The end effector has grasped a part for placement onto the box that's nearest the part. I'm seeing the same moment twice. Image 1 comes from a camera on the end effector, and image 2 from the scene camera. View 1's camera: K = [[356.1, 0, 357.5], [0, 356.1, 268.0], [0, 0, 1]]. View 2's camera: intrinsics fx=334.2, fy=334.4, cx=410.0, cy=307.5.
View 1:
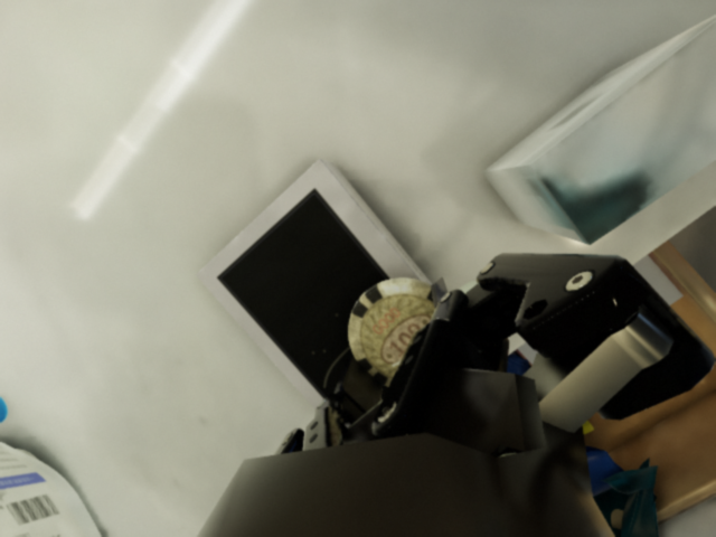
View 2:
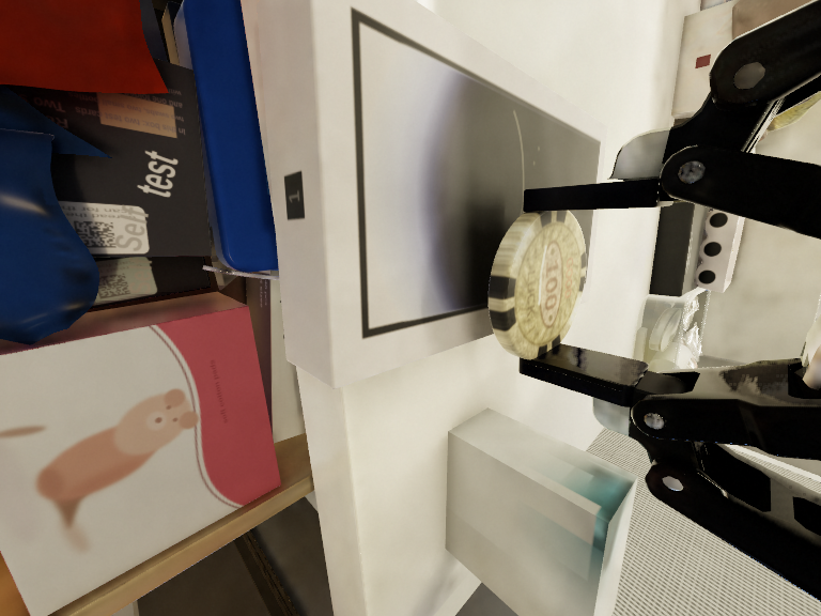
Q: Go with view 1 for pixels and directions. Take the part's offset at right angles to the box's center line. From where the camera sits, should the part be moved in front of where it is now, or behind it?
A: behind
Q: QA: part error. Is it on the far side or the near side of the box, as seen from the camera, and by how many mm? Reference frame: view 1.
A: Near side, 17 mm
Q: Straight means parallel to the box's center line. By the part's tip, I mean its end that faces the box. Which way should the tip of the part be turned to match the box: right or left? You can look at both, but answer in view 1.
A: Right
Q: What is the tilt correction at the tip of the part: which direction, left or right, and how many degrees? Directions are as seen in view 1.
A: Right, 2.5°
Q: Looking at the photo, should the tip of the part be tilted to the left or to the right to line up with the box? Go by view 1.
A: To the right.
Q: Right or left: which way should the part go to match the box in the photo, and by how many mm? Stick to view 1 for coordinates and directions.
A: Left, 23 mm
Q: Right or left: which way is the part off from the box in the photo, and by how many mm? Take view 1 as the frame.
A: Right, 23 mm
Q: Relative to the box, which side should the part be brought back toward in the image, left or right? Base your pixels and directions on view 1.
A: Left
